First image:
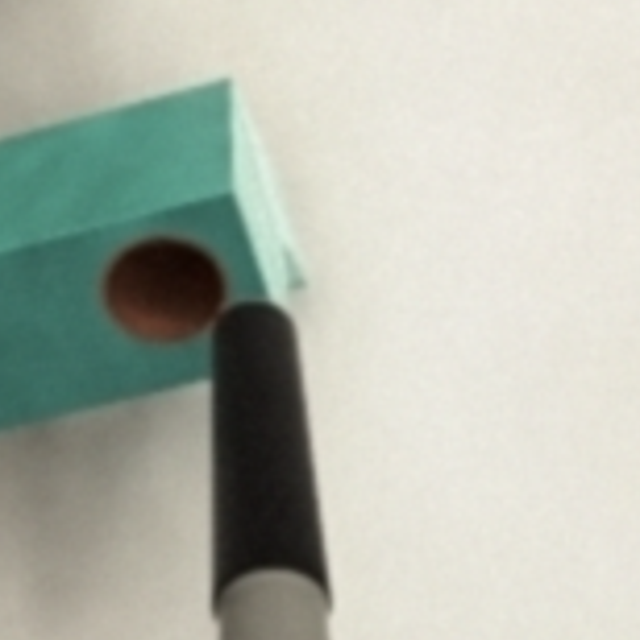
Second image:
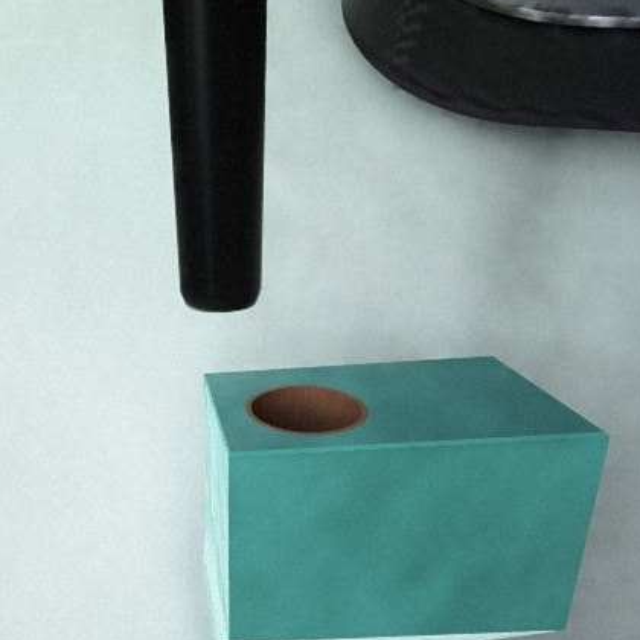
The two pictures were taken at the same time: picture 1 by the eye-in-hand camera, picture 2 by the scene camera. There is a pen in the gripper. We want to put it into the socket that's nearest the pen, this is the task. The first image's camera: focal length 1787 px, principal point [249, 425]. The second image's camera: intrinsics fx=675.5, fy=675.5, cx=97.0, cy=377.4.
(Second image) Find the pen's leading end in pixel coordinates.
[220, 310]

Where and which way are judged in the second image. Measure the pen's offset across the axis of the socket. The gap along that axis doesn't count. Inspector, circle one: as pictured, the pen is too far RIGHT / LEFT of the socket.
Left

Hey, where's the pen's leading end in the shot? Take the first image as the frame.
[253, 324]

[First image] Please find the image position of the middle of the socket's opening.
[165, 290]

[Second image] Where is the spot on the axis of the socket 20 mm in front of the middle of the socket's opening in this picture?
[310, 277]

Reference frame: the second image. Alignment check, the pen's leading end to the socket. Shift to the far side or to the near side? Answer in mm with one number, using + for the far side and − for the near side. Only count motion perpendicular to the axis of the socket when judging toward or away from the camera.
4.7

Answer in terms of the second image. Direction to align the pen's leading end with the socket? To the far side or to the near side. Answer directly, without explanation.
Far side

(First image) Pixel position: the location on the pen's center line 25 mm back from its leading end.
[261, 448]

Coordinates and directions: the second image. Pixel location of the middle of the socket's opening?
[305, 408]

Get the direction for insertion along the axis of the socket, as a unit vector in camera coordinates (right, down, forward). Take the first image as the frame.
[-0.02, -0.61, 0.80]

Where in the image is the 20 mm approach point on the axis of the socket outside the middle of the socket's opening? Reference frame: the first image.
[162, 376]

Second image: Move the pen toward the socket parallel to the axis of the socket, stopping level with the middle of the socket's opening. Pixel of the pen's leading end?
[221, 419]

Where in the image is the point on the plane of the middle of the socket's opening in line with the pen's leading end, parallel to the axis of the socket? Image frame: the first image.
[250, 254]

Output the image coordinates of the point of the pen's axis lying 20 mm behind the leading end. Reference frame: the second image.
[217, 158]
